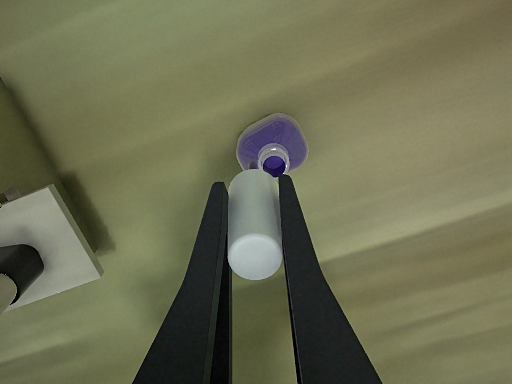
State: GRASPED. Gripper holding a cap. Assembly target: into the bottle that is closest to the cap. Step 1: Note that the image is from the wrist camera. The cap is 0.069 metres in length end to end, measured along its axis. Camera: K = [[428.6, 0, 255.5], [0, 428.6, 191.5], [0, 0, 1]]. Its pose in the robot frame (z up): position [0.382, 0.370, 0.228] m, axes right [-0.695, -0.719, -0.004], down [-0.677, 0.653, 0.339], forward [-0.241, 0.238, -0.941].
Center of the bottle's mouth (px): x=274, y=166
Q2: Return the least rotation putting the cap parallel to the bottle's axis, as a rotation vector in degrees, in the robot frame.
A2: [3, 4, 0]
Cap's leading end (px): x=253, y=163
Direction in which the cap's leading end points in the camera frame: [-0.01, -0.41, 0.91]
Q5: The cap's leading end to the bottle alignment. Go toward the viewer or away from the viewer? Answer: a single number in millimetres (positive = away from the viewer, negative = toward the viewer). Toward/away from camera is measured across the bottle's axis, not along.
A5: 3
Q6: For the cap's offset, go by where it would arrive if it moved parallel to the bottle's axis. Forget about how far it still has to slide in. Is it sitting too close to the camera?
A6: Yes
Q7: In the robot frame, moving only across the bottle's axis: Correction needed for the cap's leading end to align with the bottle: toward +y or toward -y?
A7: -y
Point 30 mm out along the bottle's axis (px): x=277, y=191
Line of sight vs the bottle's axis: 17 degrees
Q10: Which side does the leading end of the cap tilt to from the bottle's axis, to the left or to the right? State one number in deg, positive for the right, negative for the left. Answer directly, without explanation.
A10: -1
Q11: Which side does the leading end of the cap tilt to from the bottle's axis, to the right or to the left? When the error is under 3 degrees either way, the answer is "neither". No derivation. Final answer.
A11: neither
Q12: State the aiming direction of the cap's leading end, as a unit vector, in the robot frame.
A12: [0.07, -0.04, -1.00]
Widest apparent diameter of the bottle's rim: 22 px
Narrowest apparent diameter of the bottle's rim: 21 px
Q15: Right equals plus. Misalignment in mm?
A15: -8 mm
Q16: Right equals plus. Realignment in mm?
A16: 8 mm
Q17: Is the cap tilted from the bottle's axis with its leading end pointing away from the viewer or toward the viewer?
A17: Toward
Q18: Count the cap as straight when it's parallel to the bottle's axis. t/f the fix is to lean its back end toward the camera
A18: true
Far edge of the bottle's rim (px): x=274, y=177
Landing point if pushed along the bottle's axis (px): x=253, y=161
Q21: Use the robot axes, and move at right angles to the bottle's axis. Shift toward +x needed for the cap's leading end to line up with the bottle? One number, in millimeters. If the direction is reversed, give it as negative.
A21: -7
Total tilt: 5 degrees
